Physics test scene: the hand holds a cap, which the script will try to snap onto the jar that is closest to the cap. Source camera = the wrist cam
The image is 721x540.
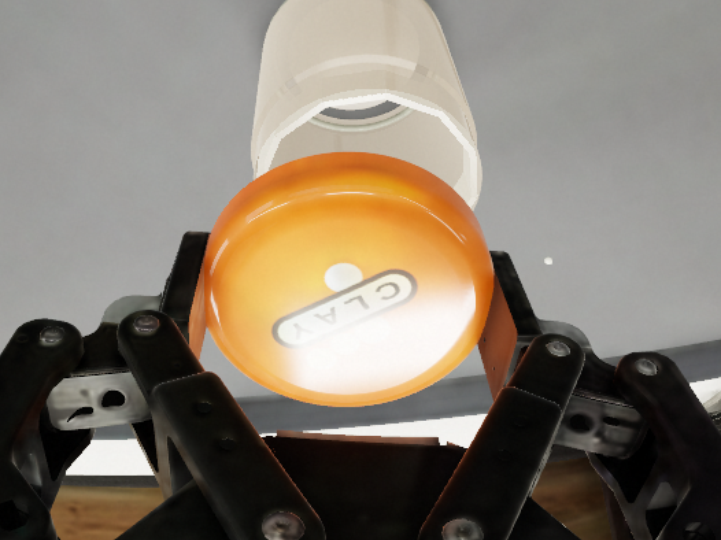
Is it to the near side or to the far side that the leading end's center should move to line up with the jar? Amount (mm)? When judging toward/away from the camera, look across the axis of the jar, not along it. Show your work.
Leading end at [346, 276], jar at [369, 189]
Gap along the axis ≈ 34.4 mm
Pushed straight on, it lands at [342, 192]
Its miss has a component of 0.3 px to the far side
Scale that way ≈ 2.69 px/mm
Offset = 0.3 / 2.69 = 0.1 mm
=> Near side, 0.1 mm

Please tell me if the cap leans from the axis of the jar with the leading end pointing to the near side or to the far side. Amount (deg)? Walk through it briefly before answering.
If it were straight, the cap would be seen about 45° from end-on
It's seen about 37° from end-on
Its rear end leans 45 - 37 = 8° to the near side, so its leading end points to the far side
=> Far side, 8°

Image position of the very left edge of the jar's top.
[258, 198]

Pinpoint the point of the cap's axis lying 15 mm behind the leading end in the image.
[348, 314]

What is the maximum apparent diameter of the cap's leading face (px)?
282 px

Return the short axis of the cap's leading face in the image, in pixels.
224 px

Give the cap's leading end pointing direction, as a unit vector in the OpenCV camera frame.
[-0.01, -0.51, 0.86]

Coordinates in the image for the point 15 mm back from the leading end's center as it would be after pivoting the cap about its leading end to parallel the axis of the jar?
[349, 320]
